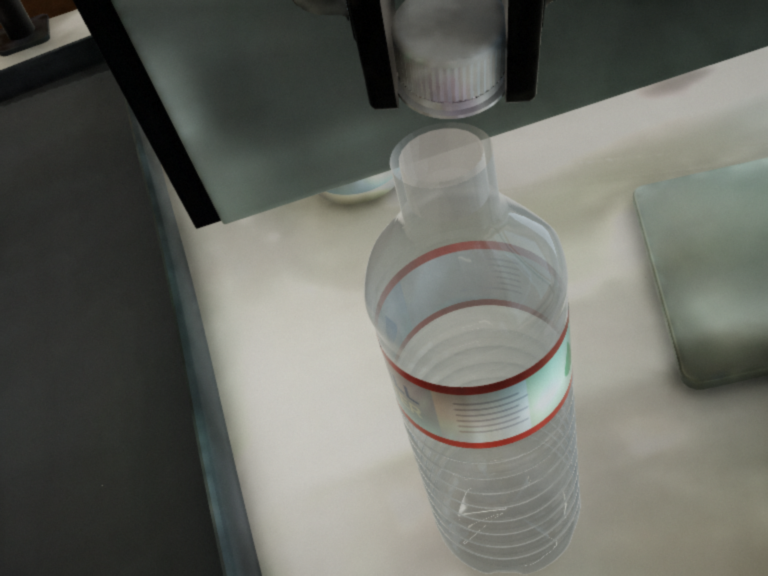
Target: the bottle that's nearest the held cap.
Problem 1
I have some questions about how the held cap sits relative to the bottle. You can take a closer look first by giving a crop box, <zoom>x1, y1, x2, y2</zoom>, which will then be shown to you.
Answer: <zoom>360, 0, 660, 300</zoom>
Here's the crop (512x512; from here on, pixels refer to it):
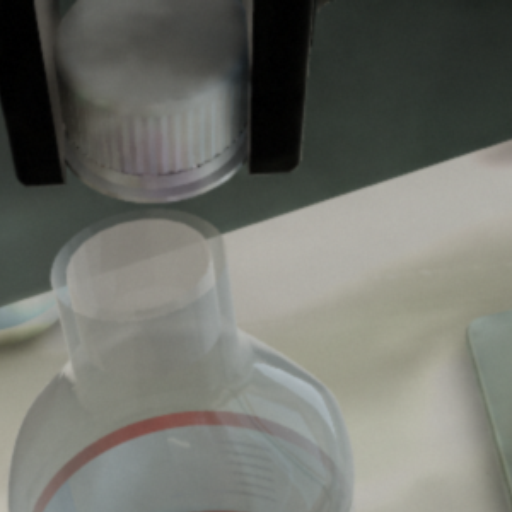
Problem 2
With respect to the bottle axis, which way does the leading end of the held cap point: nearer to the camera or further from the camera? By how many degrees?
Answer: 13° further
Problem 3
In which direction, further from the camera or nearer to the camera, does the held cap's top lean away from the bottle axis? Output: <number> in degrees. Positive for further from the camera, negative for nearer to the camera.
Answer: -13
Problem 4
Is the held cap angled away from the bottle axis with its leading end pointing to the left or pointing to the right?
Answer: left
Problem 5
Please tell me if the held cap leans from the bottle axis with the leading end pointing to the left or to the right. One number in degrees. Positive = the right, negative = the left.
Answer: -4
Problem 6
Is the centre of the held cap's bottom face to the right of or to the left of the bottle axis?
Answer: right
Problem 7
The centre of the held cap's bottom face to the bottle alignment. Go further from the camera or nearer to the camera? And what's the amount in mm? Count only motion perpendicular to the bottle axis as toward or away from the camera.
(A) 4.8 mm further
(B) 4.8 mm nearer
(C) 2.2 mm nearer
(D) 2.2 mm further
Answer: A
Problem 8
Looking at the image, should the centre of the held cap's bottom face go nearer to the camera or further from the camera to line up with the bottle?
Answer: further
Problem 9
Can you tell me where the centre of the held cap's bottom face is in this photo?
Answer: (157, 129)
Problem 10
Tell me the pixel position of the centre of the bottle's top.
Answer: (138, 263)
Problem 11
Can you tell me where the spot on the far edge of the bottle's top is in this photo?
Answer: (131, 220)
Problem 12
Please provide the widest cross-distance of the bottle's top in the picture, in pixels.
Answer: 147
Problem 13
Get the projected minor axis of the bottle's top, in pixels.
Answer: 90
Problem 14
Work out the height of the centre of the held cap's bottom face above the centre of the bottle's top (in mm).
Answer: 25.2
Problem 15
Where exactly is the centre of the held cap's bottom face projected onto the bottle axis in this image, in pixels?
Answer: (110, 119)
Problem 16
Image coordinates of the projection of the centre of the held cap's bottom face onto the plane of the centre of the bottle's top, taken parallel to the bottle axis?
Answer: (181, 274)
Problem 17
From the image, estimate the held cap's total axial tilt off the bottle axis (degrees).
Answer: 14
